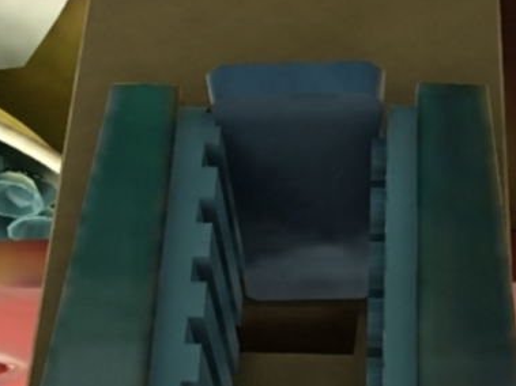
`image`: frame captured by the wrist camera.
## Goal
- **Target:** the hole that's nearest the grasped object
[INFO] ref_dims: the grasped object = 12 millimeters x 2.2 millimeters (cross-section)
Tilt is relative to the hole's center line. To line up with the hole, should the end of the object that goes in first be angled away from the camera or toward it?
toward
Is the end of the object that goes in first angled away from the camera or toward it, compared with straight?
away
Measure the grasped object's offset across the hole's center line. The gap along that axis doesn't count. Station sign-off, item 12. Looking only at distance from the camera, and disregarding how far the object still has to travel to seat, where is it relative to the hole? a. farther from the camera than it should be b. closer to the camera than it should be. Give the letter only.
a
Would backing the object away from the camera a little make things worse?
Yes
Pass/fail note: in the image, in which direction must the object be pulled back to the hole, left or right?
Left
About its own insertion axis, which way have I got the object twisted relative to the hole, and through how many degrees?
Counterclockwise, through 3 degrees.
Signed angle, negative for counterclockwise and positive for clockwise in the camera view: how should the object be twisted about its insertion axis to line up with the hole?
3°
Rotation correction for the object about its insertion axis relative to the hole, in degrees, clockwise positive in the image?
+3
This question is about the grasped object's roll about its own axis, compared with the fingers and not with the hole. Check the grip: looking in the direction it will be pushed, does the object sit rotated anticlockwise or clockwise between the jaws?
It sits rotated anticlockwise between the jaws.
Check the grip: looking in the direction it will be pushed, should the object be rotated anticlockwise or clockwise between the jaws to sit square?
It should be rotated clockwise between the jaws.
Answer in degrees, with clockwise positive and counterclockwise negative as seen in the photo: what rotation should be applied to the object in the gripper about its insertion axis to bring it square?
+3°
